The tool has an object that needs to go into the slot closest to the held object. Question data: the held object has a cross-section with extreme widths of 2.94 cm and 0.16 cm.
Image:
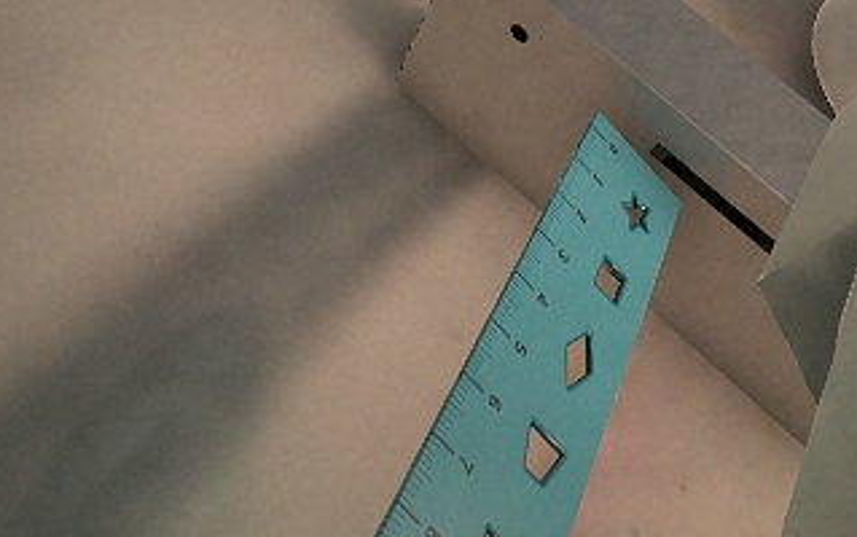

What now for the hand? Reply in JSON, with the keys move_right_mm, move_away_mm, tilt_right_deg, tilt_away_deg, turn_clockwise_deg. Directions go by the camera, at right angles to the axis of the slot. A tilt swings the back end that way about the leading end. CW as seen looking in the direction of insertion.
{"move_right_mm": 20.9, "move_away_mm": 0.9, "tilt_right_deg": -9, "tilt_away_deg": 7, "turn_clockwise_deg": -19}
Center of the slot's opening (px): (722, 205)
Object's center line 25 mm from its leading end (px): (602, 243)
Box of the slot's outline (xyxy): [661, 153, 785, 258]
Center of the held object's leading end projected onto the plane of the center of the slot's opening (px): (645, 148)
